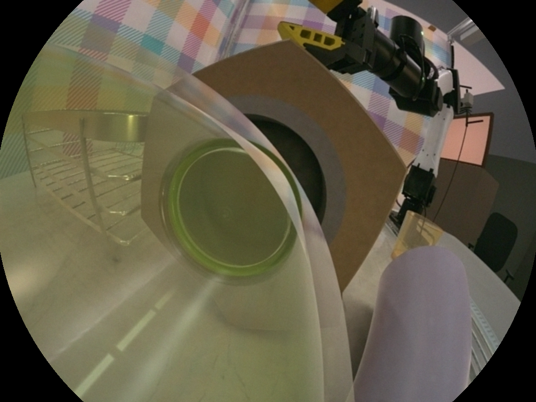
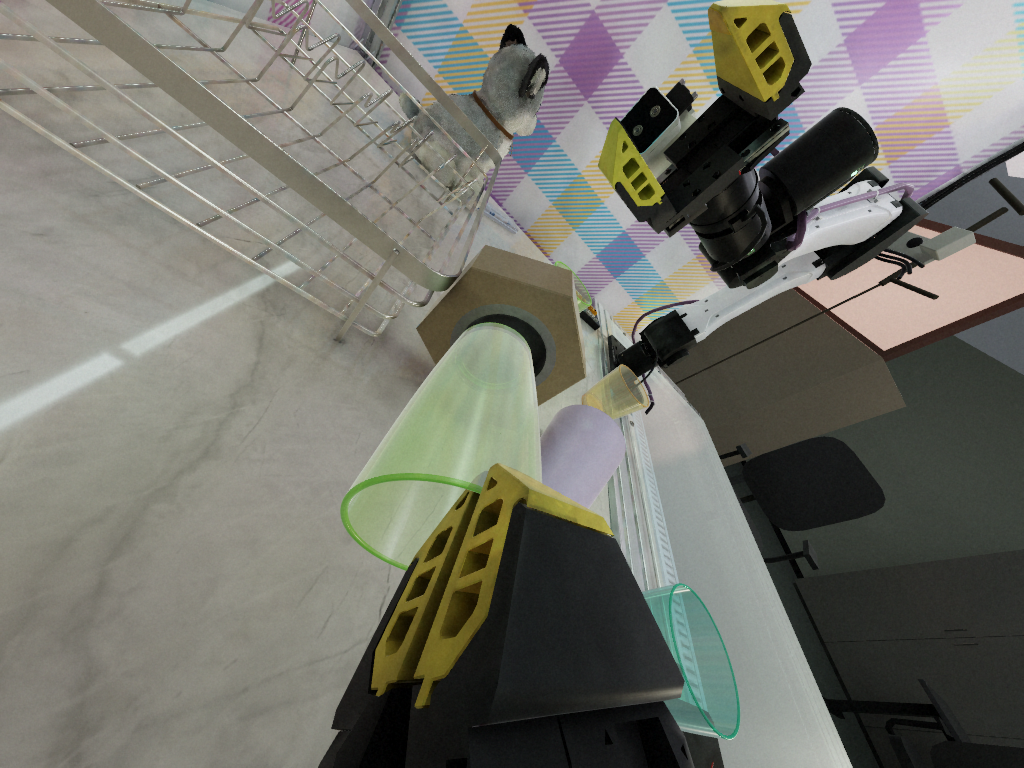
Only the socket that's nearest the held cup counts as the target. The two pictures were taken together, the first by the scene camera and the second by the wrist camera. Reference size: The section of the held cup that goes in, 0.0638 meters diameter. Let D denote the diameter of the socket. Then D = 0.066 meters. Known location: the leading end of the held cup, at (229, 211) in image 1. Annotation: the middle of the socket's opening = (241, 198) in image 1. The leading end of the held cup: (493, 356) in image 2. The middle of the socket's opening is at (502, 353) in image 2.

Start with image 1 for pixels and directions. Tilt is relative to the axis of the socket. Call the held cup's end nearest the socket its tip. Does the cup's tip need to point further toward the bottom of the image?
No
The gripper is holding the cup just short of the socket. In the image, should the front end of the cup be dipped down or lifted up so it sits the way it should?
up
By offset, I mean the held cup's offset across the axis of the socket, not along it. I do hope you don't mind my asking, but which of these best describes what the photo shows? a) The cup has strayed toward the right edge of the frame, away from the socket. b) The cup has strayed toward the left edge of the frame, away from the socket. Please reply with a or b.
b
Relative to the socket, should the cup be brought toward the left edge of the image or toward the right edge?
It should be brought toward the right edge.
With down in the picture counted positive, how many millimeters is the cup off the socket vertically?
5.1 mm
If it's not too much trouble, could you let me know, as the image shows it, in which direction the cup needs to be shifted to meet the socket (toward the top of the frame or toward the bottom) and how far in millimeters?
Toward the top of the frame, 5.1 mm
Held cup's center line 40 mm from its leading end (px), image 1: (162, 258)
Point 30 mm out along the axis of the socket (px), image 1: (202, 230)
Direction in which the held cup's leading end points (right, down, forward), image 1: [0.21, -0.23, 0.95]
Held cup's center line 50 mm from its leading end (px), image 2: (481, 399)
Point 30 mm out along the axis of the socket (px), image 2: (495, 378)
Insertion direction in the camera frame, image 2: [0.14, -0.65, 0.75]
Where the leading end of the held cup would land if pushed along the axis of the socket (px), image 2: (493, 355)
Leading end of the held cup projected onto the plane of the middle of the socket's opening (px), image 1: (230, 209)
